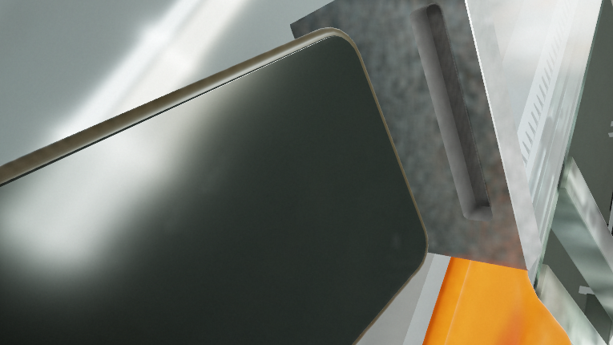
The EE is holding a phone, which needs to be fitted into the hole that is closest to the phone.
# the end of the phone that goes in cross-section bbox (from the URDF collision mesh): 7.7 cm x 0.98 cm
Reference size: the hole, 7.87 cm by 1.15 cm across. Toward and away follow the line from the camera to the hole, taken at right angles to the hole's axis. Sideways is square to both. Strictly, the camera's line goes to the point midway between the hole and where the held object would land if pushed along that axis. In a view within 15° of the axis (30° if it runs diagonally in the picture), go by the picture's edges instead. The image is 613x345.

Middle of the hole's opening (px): x=453, y=122
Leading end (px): x=386, y=147
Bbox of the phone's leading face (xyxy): [334, 35, 433, 240]
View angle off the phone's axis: 46°
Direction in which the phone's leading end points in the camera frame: [0.70, -0.49, 0.53]
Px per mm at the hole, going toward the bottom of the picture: 2.9
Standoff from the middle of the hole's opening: 32.3 mm
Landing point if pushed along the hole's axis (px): x=440, y=110
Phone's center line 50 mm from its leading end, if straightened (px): x=257, y=236
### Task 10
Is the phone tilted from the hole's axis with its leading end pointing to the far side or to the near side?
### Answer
Near side
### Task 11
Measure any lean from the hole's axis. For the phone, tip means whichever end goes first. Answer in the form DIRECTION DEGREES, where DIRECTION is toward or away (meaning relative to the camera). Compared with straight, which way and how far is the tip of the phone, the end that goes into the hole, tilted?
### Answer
toward 2
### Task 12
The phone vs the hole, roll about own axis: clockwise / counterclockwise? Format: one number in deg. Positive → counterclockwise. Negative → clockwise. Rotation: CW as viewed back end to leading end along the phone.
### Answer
+1
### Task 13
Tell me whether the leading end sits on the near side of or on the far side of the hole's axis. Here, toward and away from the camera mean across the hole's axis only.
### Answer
Far side
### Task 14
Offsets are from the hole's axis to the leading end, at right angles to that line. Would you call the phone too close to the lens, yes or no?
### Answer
No
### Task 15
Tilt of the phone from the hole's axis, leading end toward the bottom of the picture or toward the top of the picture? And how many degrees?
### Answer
Up, 2°
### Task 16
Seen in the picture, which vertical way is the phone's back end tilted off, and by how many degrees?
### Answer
Down, 2°
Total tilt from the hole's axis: 3°
